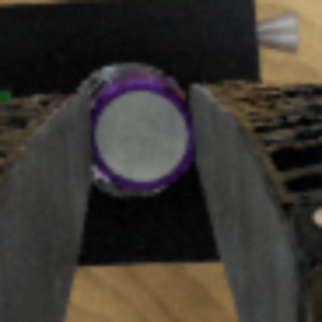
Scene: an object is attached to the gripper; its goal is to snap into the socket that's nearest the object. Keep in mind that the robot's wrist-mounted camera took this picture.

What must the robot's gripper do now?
Tilt the object's tail end 10.6° up in the image, pivoting on its leading end. Shift the object 2.1 mm left and 1.5 mm down in the image. Then guide it straight in.
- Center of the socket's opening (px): (129, 129)
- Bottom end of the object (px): (141, 122)
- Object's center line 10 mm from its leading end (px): (141, 136)
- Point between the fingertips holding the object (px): (140, 121)
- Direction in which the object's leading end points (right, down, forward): [0.10, -0.06, 0.99]

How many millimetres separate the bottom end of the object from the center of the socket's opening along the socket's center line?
Hard to tell when looking along the axis: roughly 0 to 15 mm. A side view would help.
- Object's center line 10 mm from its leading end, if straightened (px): (141, 124)
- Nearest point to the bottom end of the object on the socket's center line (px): (129, 130)
